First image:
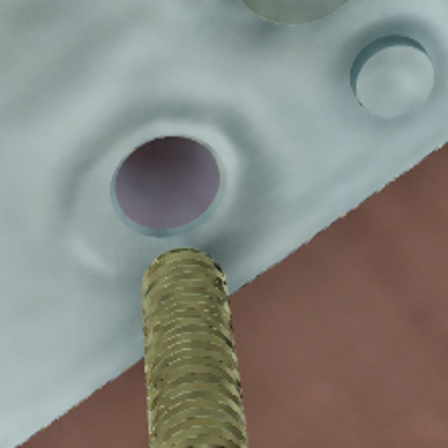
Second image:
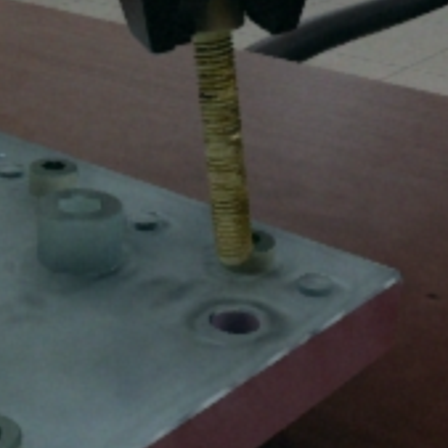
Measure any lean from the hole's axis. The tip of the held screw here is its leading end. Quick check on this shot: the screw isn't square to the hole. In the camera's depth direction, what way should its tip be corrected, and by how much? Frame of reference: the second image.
Away from the camera, 2.4°

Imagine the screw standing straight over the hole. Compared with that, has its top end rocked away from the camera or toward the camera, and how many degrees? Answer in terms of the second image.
Away from the camera, 2.4 degrees.

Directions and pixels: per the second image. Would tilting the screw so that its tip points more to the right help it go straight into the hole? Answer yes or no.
no

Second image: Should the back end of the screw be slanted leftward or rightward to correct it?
It should be slanted rightward.

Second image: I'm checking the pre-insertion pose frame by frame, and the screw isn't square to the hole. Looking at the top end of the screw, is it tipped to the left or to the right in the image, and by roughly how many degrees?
To the left, about 8.9°
